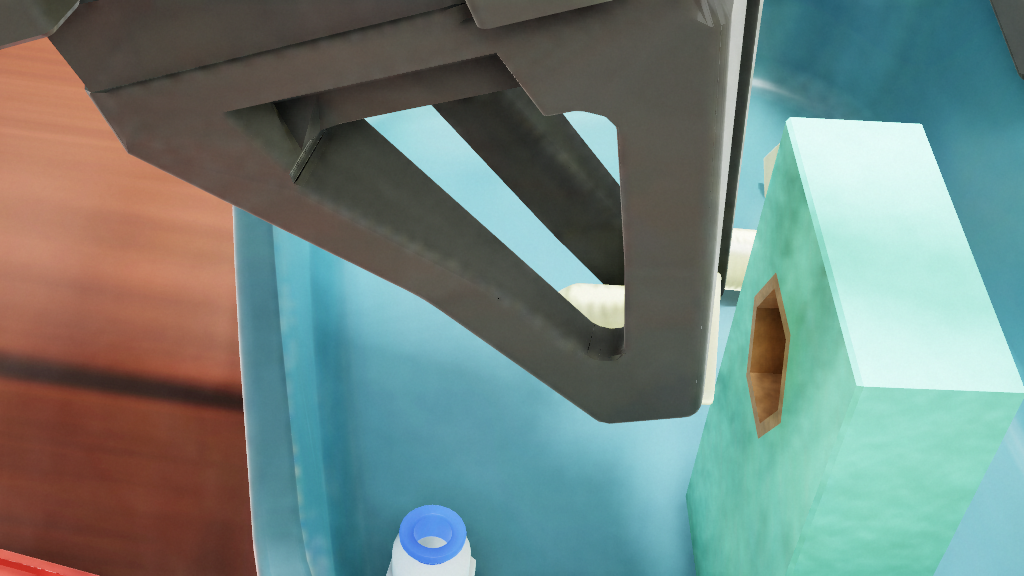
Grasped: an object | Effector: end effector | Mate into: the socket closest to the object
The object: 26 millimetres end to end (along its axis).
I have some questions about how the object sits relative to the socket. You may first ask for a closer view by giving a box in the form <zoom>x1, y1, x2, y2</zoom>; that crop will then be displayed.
<zoom>640, 220, 930, 510</zoom>
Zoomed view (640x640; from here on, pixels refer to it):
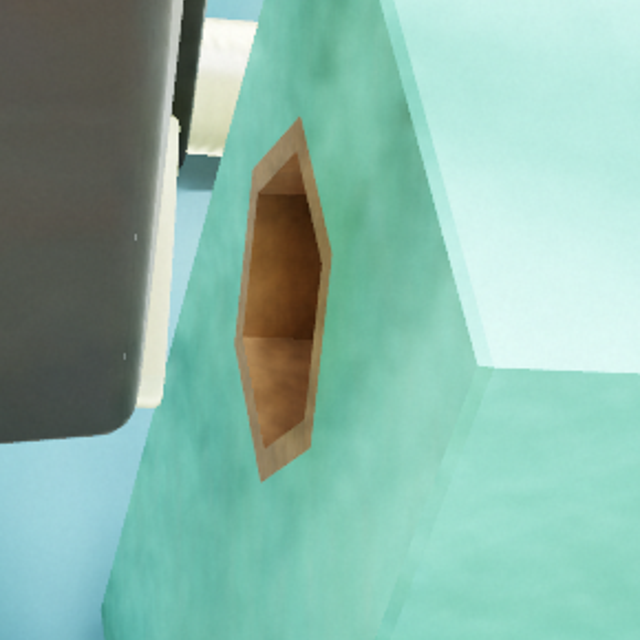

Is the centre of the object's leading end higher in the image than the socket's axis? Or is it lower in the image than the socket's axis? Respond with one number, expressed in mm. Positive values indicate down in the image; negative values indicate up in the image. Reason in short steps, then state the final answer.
Leading end at (170, 264), socket at (280, 302)
Gap along the axis ≈ 9.7 mm
Pushed straight in, it lands at (325, 270)
Its miss has a component of 33.0 px up in the image
Scale that way ≈ 15.71 px/mm
Offset = 33.0 / 15.71 = 2.1 mm
Final answer: -2.1

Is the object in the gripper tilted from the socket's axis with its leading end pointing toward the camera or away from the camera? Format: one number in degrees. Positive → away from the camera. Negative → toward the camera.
-12

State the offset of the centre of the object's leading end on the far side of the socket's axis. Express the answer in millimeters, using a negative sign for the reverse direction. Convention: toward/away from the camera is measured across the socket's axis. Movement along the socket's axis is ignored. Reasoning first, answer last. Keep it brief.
Leading end at (170, 264), socket at (280, 302)
Gap along the axis ≈ 9.7 mm
Pushed straight in, it lands at (325, 270)
Its miss has a component of 43.9 px toward the camera
Scale that way ≈ 4.1 px/mm
Offset = 43.9 / 4.1 = 10.7 mm
Final answer: -10.7

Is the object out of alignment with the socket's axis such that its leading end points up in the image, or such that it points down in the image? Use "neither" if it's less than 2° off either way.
neither

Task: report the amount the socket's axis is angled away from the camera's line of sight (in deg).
76°

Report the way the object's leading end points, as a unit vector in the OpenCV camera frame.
[0.99, 0.06, -0.14]

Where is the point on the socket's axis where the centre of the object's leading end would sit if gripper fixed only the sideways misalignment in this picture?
(133, 295)
